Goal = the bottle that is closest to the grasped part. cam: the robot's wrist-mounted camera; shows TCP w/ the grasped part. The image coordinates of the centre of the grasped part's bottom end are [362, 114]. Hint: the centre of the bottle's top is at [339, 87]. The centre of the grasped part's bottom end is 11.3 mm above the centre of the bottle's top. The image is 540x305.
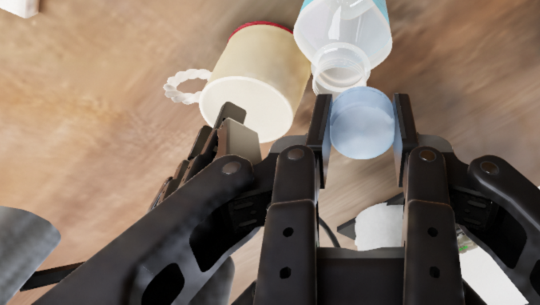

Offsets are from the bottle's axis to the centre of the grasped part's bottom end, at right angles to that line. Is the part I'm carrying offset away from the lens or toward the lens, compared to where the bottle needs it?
It's offset away from the lens.
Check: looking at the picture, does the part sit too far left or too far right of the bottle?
Too far right
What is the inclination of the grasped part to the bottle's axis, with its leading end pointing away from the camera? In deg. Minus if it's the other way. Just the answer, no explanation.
12
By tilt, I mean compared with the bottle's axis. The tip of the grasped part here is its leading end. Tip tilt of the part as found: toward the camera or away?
As found, the tip is tilted 12° away from the camera.
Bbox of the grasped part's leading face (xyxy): [330, 85, 393, 140]
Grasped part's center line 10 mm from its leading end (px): [362, 125]
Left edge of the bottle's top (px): [312, 86]
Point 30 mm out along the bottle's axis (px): [335, 132]
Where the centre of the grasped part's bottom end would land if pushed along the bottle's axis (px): [362, 99]
